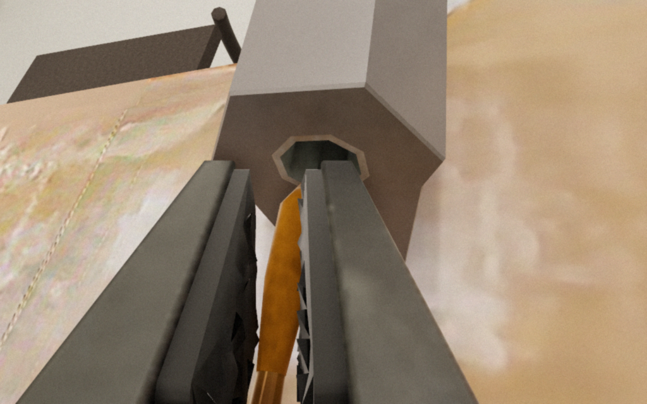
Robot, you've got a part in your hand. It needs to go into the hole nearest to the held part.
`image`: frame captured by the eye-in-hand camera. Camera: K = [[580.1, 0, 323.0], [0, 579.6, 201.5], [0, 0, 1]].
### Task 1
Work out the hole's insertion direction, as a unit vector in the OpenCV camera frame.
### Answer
[0.12, -0.83, 0.55]
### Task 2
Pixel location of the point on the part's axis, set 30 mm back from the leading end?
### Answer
[270, 373]
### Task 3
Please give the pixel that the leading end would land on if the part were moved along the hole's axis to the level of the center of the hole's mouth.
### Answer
[305, 176]
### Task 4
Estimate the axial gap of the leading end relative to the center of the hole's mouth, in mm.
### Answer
0.4 mm
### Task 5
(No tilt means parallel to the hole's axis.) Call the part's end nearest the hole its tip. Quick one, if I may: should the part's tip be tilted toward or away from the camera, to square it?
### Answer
Away
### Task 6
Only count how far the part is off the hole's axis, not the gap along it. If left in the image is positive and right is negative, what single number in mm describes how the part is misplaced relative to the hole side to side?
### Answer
+2.1 mm
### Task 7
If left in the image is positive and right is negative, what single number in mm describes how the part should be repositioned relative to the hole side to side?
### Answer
-2.1 mm
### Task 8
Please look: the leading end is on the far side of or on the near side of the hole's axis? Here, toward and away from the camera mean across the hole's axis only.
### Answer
far side
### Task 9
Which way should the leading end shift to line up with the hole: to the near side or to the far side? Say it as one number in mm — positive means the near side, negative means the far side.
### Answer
+3.6
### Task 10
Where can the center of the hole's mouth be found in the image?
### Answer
[320, 165]
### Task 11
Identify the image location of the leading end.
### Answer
[305, 179]
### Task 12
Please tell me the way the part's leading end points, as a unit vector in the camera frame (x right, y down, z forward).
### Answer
[0.14, -0.89, 0.44]
